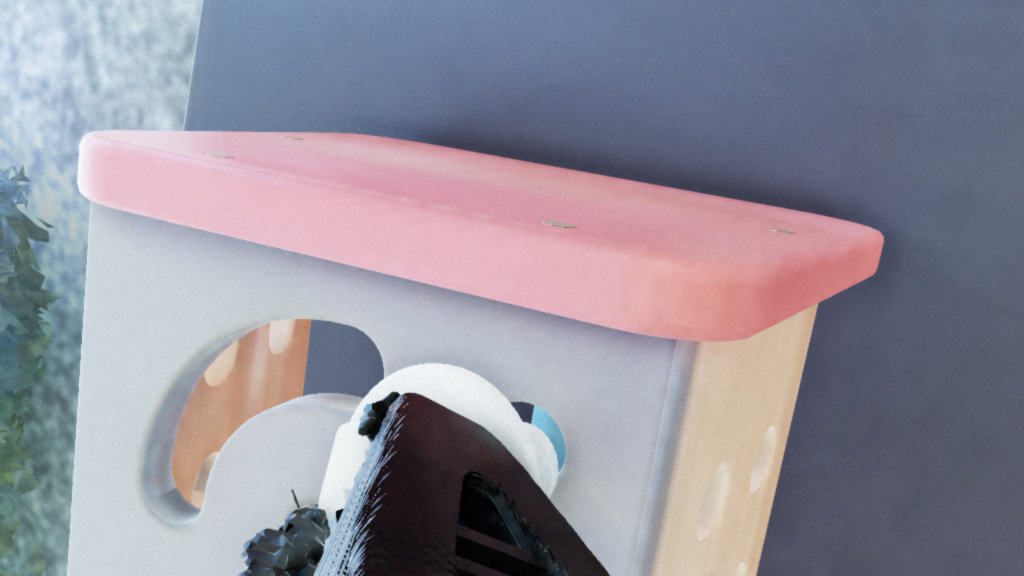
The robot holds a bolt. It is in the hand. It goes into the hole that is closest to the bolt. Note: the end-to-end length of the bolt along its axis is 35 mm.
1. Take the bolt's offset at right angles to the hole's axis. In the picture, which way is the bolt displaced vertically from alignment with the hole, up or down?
Down
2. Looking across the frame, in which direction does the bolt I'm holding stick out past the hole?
To the right.
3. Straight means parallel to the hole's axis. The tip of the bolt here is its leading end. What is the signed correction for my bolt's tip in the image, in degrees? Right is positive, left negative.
-11°
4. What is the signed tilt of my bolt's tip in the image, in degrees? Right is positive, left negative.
11°
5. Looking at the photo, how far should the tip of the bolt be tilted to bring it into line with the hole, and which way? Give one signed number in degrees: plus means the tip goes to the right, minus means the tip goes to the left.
-11°
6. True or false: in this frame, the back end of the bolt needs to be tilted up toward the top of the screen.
False
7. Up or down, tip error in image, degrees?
Down 10°
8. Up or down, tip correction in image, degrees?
Up 10°
